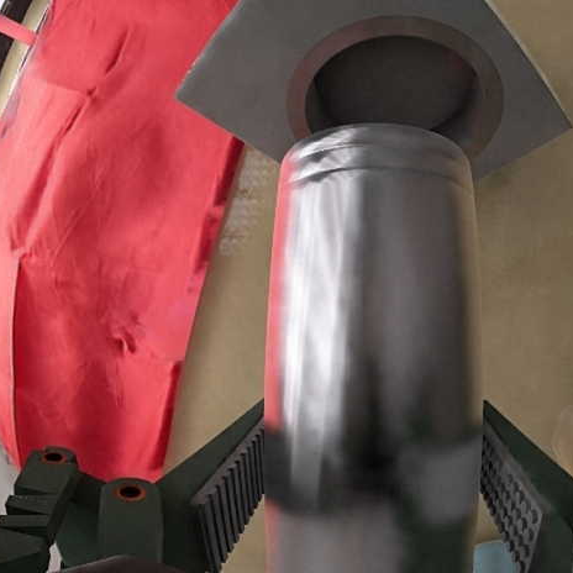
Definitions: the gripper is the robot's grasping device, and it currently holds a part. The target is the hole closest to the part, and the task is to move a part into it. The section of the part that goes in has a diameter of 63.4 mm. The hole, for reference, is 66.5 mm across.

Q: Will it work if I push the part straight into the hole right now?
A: Not yet. Tilt the part's rear end 17° toward the camera, pivoting on its leading end. Shift the part 7.6 mm right and 5.6 mm toward the camera. Then guide it straight in.

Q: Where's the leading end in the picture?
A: (375, 168)

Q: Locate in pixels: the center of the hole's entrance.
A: (396, 116)

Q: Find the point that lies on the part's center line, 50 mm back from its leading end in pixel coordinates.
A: (374, 319)

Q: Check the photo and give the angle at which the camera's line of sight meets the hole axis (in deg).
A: 40°

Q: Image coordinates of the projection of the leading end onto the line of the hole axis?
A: (398, 155)

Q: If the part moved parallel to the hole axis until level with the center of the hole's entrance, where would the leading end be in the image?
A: (375, 128)

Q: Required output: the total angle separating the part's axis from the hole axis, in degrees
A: 17°
